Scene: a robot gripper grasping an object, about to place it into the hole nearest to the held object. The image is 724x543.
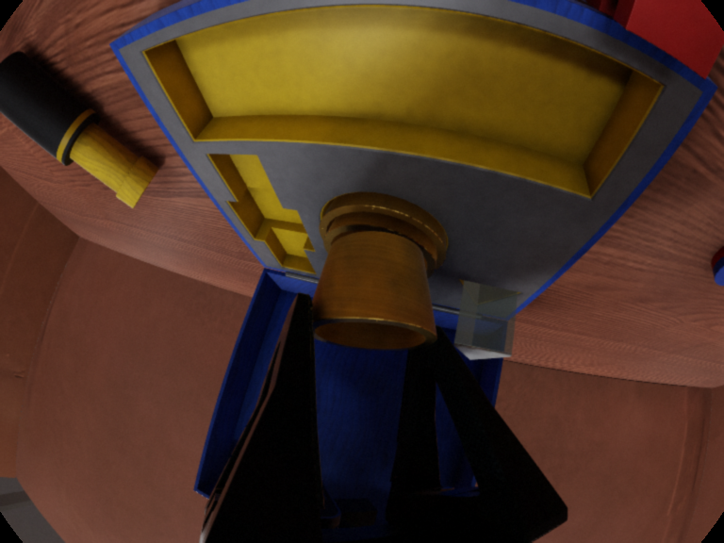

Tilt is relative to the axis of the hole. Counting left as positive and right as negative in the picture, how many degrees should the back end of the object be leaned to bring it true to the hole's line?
10°
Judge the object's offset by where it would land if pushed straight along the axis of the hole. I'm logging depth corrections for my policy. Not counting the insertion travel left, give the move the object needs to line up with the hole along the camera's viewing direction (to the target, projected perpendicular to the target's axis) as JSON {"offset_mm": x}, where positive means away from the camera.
{"offset_mm": 20.0}
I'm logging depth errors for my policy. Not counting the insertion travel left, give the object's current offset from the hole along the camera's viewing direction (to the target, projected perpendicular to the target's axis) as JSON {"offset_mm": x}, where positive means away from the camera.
{"offset_mm": -20.0}
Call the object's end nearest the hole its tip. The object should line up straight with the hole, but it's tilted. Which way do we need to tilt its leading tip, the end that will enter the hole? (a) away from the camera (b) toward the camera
b
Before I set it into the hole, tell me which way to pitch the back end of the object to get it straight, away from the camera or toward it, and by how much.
Away from the camera by 3°
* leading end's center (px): [376, 256]
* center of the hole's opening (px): [378, 258]
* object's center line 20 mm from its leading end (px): [372, 308]
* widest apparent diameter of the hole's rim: 98 px
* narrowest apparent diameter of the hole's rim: 44 px
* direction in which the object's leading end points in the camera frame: [0.09, -0.90, 0.43]
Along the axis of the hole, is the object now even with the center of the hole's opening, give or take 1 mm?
no
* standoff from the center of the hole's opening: 9.2 mm
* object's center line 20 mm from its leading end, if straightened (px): [361, 307]
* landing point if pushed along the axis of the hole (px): [382, 235]
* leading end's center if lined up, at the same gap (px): [373, 277]
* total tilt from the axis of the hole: 10 degrees
